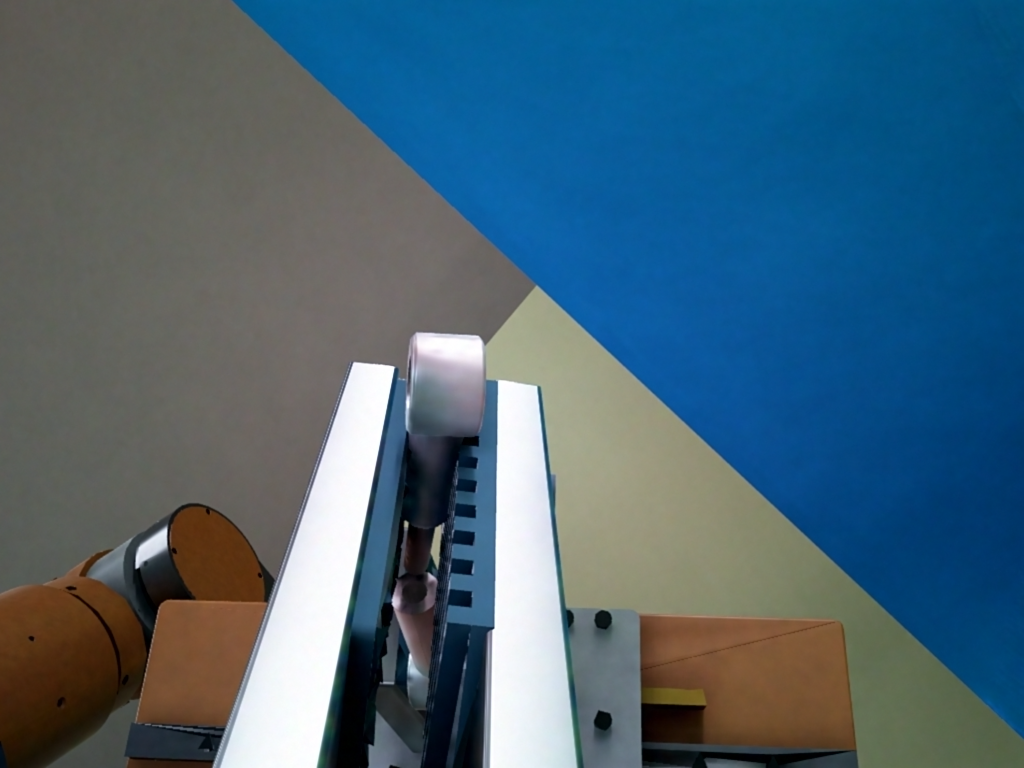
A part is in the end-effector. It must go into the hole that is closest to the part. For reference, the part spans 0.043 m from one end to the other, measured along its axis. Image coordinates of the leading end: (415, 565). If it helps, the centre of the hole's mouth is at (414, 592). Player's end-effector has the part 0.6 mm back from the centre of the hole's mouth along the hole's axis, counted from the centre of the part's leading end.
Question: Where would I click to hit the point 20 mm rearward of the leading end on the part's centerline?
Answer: (429, 481)

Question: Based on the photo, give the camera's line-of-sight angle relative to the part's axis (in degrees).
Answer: 29

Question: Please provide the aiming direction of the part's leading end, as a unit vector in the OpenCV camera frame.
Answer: [-0.15, 0.62, 0.77]

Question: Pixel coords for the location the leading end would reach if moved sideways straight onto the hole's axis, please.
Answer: (414, 590)

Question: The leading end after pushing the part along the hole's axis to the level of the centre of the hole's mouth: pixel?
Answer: (416, 567)

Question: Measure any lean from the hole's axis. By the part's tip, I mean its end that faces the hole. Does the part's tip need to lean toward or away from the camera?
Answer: It needs to lean toward the camera.

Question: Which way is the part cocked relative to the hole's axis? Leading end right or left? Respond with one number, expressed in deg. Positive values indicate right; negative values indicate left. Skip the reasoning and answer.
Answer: -10

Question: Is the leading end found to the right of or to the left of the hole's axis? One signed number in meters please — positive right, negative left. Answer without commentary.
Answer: +0.0009

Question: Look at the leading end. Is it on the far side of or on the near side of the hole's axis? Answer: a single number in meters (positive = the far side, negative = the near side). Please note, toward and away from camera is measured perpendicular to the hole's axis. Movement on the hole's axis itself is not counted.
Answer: +0.0035

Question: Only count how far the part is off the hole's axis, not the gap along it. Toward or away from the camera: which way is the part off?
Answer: Away from the camera
